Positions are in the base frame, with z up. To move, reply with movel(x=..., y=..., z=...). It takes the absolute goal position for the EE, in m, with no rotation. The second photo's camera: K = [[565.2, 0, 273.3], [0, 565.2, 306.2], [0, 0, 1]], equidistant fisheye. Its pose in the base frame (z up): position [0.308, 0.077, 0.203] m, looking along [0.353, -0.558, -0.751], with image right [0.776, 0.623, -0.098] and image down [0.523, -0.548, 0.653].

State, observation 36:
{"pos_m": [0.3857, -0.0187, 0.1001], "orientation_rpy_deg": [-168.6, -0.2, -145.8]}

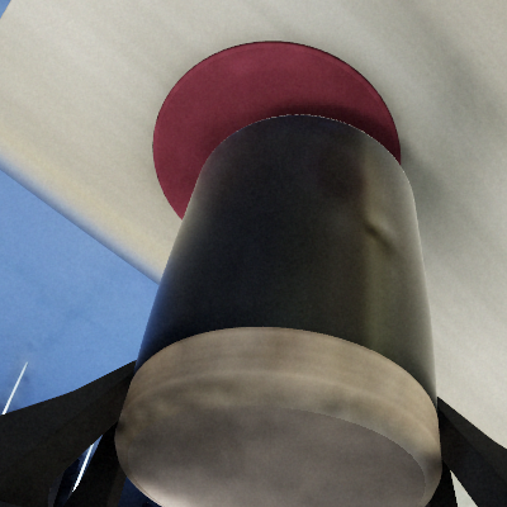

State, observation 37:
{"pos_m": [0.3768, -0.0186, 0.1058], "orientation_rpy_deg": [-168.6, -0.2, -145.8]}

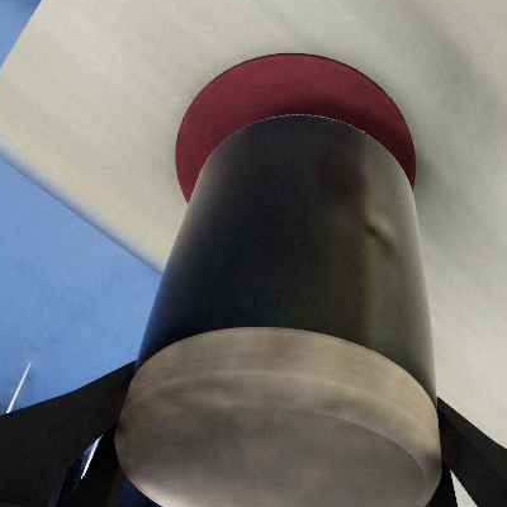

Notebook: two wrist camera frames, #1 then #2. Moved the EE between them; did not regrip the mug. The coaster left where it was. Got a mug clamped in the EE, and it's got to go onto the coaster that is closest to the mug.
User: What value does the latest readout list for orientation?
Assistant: [-168.6, -0.2, -145.8]
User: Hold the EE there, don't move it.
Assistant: movel(x=0.3768, y=-0.0186, z=0.1058)
